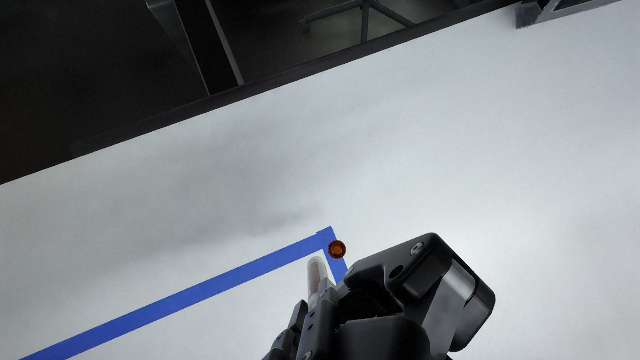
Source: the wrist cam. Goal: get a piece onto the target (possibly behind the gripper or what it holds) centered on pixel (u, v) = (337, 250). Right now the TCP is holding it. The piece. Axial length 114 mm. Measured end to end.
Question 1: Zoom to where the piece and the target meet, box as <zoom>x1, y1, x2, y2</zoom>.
<zoom>280, 200, 380, 300</zoom>
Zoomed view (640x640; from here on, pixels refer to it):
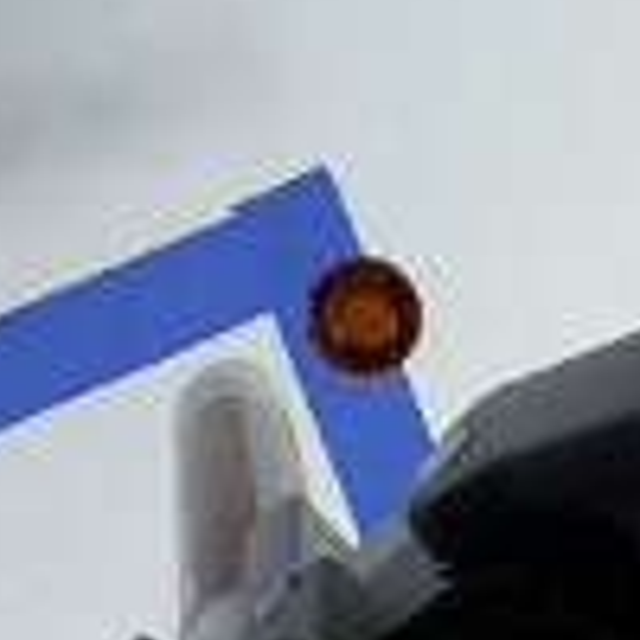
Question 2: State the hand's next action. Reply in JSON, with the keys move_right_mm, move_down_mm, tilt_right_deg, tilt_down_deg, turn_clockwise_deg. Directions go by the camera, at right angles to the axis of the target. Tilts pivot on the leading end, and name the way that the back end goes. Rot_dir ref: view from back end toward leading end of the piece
{"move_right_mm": 21.9, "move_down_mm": -13.2, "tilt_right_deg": 0, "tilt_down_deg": -8, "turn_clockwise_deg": 0}
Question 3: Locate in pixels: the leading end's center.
[231, 417]
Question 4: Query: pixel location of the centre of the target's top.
[368, 321]
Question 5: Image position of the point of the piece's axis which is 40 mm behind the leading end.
[244, 516]
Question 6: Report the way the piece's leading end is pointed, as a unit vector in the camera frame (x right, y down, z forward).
[-0.06, 0.02, 1.00]
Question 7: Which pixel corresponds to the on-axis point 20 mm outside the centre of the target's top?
[384, 336]
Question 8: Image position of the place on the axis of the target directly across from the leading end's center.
[374, 326]
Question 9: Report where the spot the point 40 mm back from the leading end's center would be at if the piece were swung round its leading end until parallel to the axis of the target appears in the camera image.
[243, 472]
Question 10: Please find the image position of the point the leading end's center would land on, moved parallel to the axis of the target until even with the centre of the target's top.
[230, 408]
